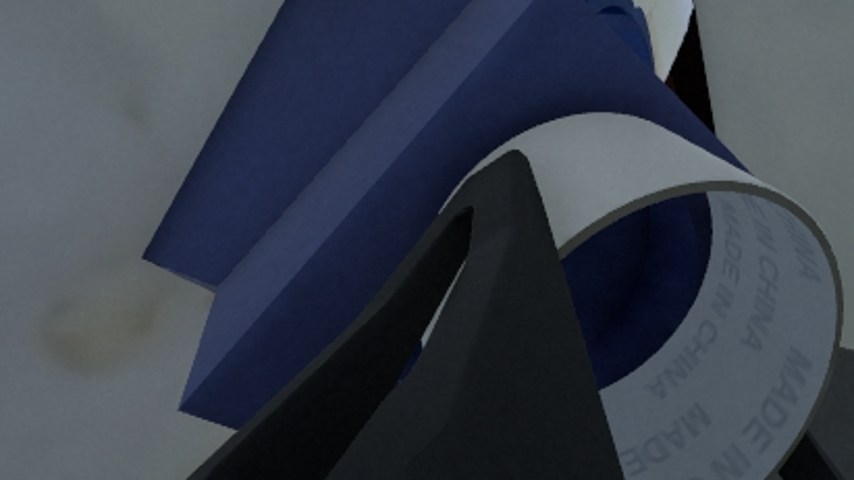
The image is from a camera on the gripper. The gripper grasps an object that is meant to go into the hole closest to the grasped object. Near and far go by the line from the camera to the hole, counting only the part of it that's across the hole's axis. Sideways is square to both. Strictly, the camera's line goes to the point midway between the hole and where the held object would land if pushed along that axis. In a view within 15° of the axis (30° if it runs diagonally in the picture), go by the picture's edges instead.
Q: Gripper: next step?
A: Move the object 9 mm left and 6 mm farther from the camera. Then push it straight in.

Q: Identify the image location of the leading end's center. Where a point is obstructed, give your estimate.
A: [585, 268]

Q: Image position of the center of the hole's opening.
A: [564, 302]

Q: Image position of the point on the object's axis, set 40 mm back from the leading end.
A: [663, 370]

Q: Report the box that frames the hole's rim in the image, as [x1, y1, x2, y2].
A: [393, 147, 698, 447]

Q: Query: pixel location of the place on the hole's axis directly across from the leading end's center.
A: [569, 309]
